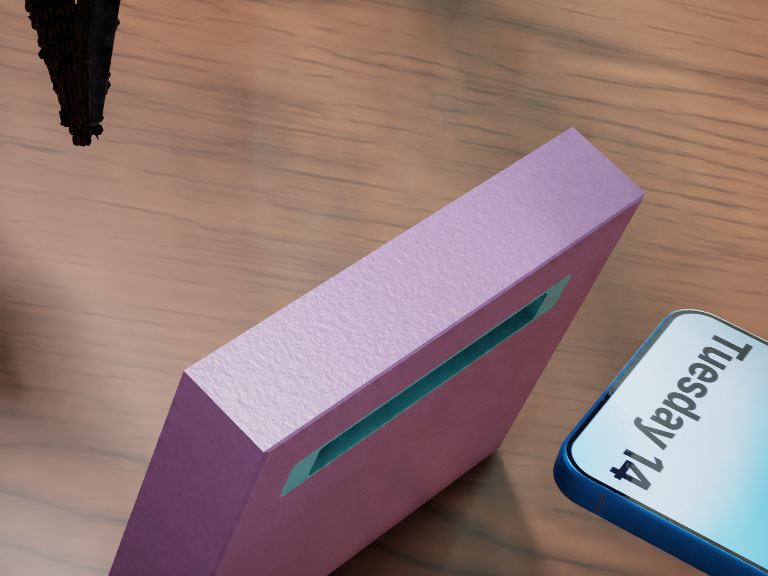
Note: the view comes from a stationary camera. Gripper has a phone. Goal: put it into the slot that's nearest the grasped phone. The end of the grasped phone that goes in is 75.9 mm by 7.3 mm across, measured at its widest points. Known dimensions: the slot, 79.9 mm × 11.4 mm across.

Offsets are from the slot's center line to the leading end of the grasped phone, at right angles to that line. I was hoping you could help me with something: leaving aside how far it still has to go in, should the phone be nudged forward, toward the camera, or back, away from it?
back
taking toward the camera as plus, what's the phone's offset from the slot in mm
+16 mm
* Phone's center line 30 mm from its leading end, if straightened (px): (712, 479)
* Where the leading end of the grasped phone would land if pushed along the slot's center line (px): (503, 281)
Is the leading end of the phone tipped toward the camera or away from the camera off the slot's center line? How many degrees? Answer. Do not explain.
0 degrees
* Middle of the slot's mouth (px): (433, 380)
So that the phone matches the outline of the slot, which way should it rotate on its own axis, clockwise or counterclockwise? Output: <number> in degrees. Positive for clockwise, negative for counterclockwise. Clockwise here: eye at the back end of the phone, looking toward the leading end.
-9
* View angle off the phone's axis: 81 degrees
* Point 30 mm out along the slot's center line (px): (524, 469)
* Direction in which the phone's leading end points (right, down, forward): [-0.85, -0.44, 0.27]
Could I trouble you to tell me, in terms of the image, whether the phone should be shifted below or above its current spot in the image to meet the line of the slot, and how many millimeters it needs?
Below, 27 mm
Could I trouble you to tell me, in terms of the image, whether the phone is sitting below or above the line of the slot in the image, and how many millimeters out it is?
Above, 27 mm
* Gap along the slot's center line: 34 mm
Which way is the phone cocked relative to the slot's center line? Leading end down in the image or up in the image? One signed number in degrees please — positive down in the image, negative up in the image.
16
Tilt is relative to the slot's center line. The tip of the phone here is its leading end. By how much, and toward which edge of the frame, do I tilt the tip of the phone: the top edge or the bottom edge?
16° toward the top edge
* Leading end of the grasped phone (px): (612, 385)
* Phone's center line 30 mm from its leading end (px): (735, 448)
